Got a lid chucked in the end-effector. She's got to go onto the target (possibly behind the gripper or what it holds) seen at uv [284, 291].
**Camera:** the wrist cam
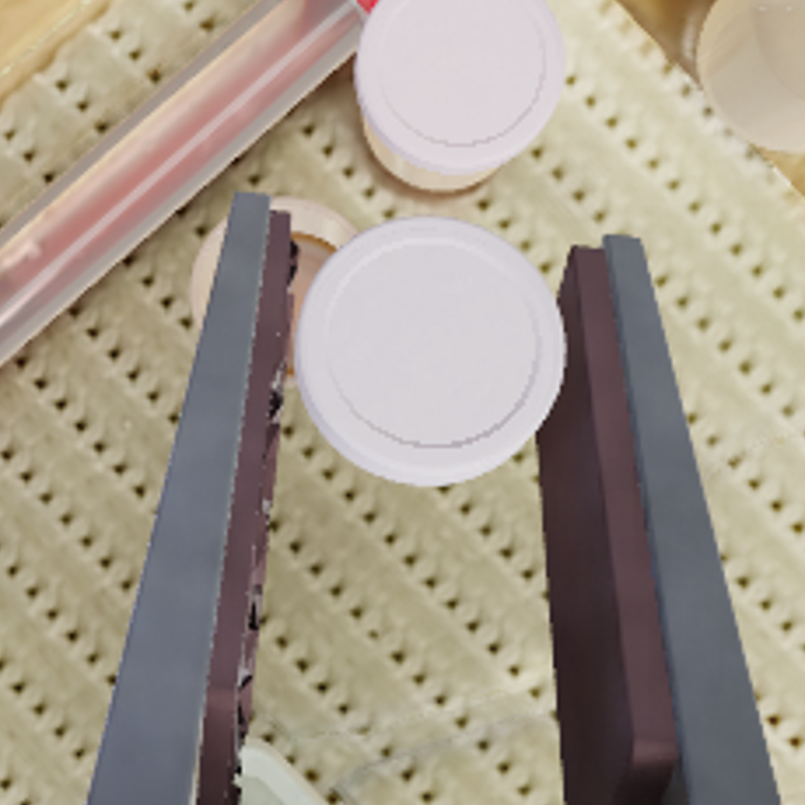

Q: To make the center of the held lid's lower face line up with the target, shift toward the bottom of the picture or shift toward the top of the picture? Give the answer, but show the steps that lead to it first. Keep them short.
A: Leading end at x=424, y=356, target at x=284, y=291
Gap along the axis ≈ 32.4 mm
Pushed straight on, it lands at x=406, y=361
Its miss has a component of 70.3 px toward the bottom of the picture
Scale that way ≈ 8.93 px/mm
Offset = 70.3 / 8.93 = 7.9 mm
So: Up
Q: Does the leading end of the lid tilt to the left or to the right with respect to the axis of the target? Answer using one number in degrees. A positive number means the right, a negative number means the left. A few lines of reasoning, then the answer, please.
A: Leading end at x=424, y=356
10 mm back along its center line: x=439, y=327
If it were straight, that would be at x=431, y=353
The difference has a component of 8.1 px to the right
At about 11.98 px/mm, that's 8.1 / 11.98 = 0.7 mm
Its rear end leans asin(0.7 / 10) = 4° that way, so its leading end points to the left
So: -4
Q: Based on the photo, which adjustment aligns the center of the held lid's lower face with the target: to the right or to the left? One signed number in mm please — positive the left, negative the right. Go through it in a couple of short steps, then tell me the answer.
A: Leading end at x=424, y=356, target at x=284, y=291
Gap along the axis ≈ 32.4 mm
Pushed straight on, it lands at x=406, y=361
Its miss has a component of 122.0 px to the right
Scale that way ≈ 8.95 px/mm
Offset = 122.0 / 8.95 = 13.6 mm
So: 13.6
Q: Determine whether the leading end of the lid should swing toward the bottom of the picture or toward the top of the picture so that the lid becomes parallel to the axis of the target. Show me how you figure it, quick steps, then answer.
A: Leading end at x=424, y=356
10 mm back along its center line: x=439, y=327
If it were straight, that would be at x=431, y=353
The difference has a component of 26.6 px toward the top of the picture
At about 11.94 px/mm, that's 26.6 / 11.94 = 2.2 mm
Its rear end leans asin(2.2 / 10) = 13° that way, so its leading end points toward the bottom of the picture
So: Up
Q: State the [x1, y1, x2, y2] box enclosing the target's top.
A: [190, 197, 379, 386]
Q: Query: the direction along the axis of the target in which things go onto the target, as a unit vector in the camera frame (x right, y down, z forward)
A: [0.04, 0.06, 1.00]
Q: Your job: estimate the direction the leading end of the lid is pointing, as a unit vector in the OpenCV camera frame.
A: [-0.03, 0.28, 0.96]
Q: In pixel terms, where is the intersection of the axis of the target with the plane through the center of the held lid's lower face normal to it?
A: x=273, y=269
